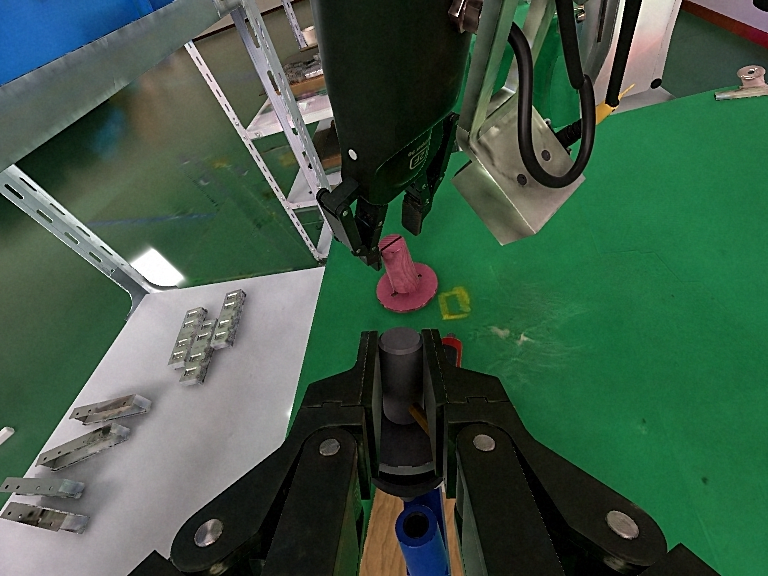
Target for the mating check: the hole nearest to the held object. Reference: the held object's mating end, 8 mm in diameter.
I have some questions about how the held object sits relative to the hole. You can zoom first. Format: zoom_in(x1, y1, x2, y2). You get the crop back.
zoom_in(340, 430, 460, 550)
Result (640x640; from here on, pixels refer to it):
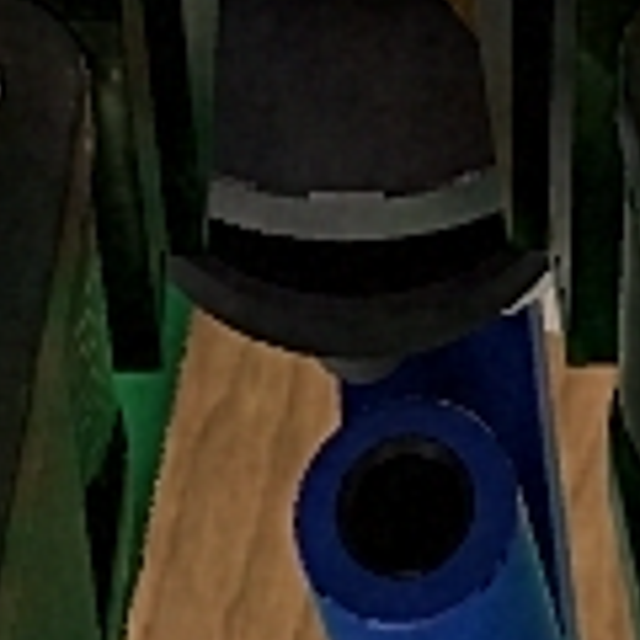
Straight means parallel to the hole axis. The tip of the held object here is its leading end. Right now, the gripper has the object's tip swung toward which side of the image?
Left
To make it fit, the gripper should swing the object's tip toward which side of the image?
Right
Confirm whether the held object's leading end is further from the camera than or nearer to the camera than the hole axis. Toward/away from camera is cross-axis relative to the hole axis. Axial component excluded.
Further
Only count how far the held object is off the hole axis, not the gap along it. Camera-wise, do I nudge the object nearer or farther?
nearer
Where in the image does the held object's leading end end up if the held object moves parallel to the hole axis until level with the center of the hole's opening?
[375, 385]
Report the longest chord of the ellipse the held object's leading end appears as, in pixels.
104 px
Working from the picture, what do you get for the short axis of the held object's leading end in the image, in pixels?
101 px
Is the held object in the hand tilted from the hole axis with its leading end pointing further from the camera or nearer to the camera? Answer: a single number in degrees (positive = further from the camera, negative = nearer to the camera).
9.4
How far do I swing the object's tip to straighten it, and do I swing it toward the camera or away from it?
9.4°, toward the camera
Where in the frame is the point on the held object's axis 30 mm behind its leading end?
[347, 78]
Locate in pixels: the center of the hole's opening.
[405, 504]
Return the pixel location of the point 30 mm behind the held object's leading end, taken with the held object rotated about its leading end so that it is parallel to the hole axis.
[264, 46]
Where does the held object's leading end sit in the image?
[359, 337]
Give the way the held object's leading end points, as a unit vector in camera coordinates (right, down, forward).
[0.06, 0.89, 0.46]
